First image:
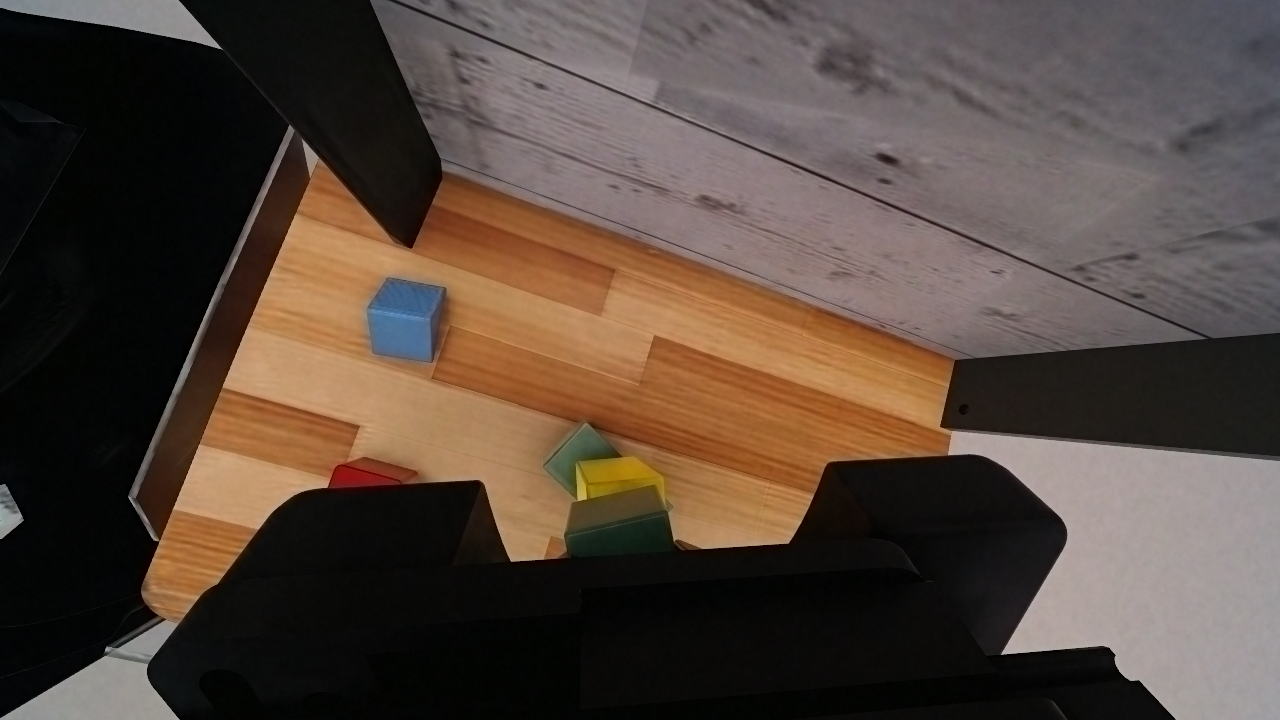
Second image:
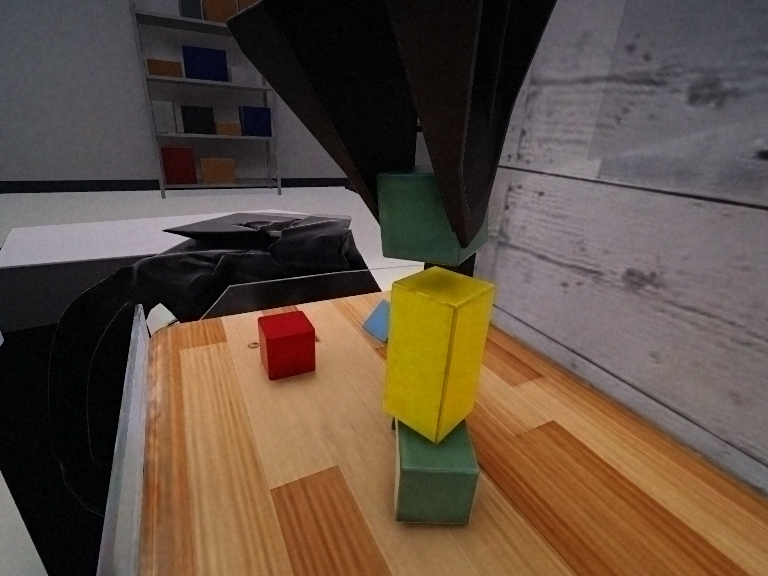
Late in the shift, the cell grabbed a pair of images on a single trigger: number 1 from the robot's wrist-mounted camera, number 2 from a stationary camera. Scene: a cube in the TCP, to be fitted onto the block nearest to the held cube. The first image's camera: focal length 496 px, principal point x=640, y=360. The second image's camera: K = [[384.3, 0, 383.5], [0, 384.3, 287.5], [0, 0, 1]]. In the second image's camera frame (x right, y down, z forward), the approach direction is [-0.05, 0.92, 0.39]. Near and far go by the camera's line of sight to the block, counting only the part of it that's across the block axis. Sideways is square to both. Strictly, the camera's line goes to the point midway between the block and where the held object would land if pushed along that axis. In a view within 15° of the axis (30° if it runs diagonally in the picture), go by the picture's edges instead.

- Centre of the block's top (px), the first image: x=628, y=520
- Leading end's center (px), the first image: x=621, y=535
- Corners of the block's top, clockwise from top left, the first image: x=586, y=484, x=664, y=476, x=669, y=556, x=590, y=566
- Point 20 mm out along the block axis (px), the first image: x=638, y=536
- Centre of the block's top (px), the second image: x=444, y=282
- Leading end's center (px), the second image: x=436, y=250
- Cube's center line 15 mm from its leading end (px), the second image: x=435, y=209
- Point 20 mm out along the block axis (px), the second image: x=450, y=230
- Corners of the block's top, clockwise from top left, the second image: x=390, y=281, x=434, y=264, x=496, y=284, x=457, y=306
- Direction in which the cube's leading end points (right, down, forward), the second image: [0.08, 0.93, 0.37]
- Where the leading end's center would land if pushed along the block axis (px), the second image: x=433, y=280
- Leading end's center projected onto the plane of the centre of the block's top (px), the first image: x=616, y=525
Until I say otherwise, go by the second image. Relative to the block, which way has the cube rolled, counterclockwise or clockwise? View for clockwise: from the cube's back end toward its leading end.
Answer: Counterclockwise
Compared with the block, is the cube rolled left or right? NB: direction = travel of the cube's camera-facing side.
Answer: Right
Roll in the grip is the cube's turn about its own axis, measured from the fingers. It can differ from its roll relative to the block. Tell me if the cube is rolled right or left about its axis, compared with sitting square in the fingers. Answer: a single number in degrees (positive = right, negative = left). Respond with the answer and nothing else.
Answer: 9.3
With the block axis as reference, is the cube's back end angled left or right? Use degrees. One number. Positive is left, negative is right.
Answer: 7.6
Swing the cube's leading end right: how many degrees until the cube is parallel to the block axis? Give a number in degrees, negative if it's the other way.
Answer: -7.6
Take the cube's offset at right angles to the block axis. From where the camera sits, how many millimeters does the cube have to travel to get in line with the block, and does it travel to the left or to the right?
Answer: 4.3 mm, to the right
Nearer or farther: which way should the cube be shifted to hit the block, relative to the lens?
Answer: Nearer
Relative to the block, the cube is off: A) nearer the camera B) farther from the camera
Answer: B
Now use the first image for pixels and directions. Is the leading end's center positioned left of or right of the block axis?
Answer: Left
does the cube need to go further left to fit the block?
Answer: no
